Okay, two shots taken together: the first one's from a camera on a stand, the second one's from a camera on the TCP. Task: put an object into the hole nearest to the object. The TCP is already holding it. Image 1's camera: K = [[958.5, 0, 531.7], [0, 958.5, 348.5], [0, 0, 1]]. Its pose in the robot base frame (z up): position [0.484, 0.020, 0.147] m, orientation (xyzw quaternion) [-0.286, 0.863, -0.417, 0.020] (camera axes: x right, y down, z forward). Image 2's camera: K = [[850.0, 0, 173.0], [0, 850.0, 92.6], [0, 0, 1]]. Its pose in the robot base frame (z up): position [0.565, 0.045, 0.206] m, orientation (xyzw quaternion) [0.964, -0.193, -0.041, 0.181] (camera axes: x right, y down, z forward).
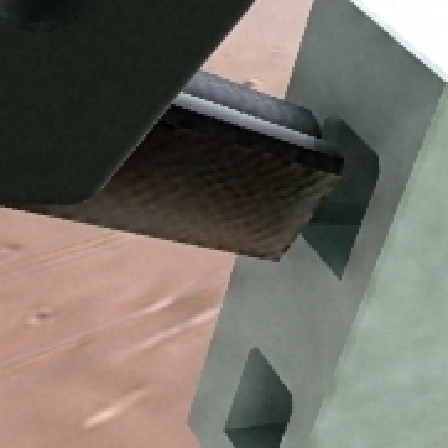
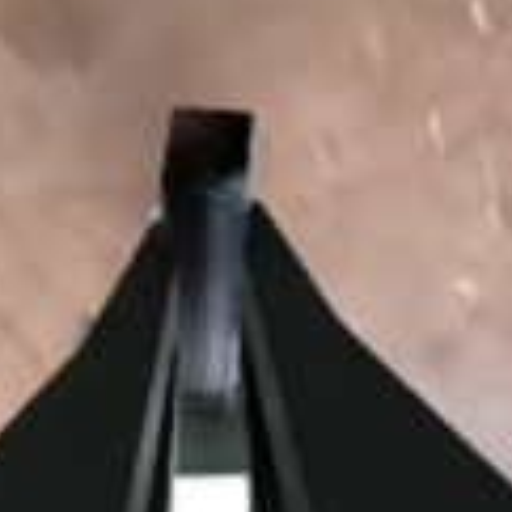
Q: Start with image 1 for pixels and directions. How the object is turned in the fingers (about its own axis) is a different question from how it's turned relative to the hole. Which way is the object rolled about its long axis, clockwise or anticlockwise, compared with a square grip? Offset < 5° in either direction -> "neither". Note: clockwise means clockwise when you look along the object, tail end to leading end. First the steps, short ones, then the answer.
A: Across its leading end, its midline runs from [258, 229] to [326, 134]
Square in the fingers, that would run from [261, 234] to [323, 130]
So it's rolled about 7° clockwise
So: Clockwise
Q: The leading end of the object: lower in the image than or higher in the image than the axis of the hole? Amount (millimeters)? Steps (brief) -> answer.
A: Leading end at [291, 183], hole at [335, 194]
Gap along the axis ≈ 3.9 mm
Pushed straight in, it lands at [327, 185]
Its miss has a component of 8.6 px toward the top of the picture
Scale that way ≈ 10.69 px/mm
Offset = 8.6 / 10.69 = 0.8 mm
So: 0.8 mm higher
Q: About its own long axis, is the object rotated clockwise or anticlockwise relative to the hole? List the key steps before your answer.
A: Across its leading end, its midline runs from [258, 229] to [326, 134]
Matched to the hole, that would run from [262, 235] to [322, 129]
So it's rolled about 8° clockwise
So: Clockwise
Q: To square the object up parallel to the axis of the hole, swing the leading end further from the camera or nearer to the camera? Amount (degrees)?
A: 8° nearer
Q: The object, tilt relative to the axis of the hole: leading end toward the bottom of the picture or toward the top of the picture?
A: Down
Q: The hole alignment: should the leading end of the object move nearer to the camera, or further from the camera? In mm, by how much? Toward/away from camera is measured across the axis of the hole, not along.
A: 1.3 mm nearer
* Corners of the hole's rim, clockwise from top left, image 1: [329, 106], [384, 161], [340, 281], [291, 223]
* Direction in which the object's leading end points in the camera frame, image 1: [0.58, 0.10, 0.81]
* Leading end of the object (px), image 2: [207, 366]
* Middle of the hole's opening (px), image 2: [197, 381]
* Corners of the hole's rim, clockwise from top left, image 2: [166, 348], [226, 346], [231, 416], [166, 417]
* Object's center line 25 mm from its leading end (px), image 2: [207, 295]
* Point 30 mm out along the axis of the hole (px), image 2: [197, 253]
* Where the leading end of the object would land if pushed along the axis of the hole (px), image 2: [207, 381]
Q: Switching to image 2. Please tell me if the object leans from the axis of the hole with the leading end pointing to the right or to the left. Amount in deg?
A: 0°
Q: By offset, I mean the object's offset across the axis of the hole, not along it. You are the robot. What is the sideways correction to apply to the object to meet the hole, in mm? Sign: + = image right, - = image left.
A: -1.5 mm
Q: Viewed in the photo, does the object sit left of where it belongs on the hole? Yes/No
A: No
